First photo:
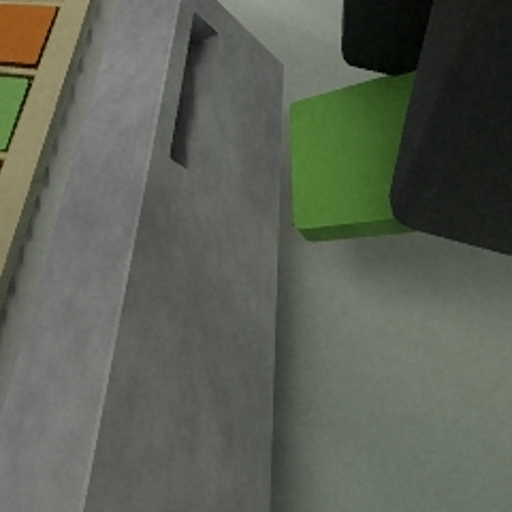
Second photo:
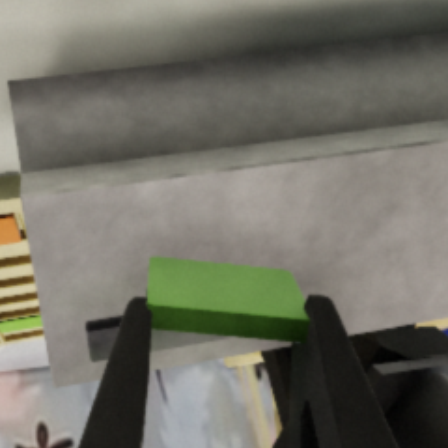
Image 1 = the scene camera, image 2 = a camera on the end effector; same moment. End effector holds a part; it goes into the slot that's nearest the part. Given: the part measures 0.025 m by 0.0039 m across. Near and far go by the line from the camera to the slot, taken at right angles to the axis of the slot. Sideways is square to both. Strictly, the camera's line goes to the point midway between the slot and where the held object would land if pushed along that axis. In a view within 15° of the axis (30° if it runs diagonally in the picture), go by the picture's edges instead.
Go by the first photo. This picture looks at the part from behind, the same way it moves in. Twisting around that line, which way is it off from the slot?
Clockwise.
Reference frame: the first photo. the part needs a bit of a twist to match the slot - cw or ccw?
ccw
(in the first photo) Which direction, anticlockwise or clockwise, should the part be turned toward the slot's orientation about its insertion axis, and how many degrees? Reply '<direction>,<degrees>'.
anticlockwise,12
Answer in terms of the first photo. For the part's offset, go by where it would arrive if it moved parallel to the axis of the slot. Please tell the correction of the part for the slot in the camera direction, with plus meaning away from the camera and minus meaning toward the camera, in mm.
-7.4 mm
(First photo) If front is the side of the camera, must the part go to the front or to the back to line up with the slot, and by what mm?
To the front, 7.4 mm.
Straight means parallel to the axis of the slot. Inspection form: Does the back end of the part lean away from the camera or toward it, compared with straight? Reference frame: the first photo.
The back end leans 6° away from the camera.
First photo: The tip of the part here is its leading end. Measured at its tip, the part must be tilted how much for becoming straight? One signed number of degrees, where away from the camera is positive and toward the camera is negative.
+6°
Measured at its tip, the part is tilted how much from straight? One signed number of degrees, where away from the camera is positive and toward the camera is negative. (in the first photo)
-6°
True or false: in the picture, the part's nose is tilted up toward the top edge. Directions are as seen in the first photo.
False
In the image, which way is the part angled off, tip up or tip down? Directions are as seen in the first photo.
Tip down
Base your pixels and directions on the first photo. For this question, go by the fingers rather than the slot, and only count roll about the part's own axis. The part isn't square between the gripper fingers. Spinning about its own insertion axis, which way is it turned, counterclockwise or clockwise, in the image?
clockwise
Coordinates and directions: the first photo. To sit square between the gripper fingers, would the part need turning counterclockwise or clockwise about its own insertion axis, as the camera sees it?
Counterclockwise
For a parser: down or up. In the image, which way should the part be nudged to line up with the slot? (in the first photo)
up
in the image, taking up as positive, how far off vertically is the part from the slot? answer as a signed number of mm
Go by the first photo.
-15.1 mm
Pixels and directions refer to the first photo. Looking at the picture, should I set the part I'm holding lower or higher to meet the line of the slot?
higher
